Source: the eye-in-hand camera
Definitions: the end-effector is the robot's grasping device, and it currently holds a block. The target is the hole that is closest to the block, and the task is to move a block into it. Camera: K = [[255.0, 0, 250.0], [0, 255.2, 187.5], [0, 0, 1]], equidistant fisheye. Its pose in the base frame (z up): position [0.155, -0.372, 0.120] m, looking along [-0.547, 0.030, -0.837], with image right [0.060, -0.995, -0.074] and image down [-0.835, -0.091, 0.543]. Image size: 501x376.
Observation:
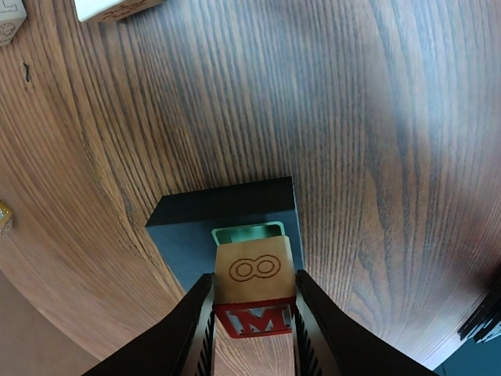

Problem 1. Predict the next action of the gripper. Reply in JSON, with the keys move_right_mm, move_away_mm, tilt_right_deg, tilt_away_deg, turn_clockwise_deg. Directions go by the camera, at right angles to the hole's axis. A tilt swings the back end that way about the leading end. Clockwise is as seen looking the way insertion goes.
{"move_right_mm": -2.7, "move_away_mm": 8.8, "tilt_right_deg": -5, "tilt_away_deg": 0, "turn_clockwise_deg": -2}
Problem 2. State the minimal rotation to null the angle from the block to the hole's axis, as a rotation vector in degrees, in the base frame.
[-5, 0, 0]
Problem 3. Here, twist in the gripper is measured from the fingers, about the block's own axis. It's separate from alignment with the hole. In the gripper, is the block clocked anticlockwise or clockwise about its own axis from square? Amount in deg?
10.7° anticlockwise
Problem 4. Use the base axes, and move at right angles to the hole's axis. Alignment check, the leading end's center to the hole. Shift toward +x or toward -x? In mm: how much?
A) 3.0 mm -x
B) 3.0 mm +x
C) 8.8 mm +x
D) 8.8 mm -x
D
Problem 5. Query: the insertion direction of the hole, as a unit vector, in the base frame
[0.00, 0.00, -1.00]
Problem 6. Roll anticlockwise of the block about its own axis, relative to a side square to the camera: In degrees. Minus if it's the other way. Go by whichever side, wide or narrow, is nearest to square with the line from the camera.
8.1
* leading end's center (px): (257, 262)
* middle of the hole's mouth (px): (253, 250)
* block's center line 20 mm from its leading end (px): (259, 299)
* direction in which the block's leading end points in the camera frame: [-0.02, -0.55, 0.84]
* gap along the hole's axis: 15.1 mm
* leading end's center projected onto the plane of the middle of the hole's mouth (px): (259, 238)
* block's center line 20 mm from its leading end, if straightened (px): (255, 299)
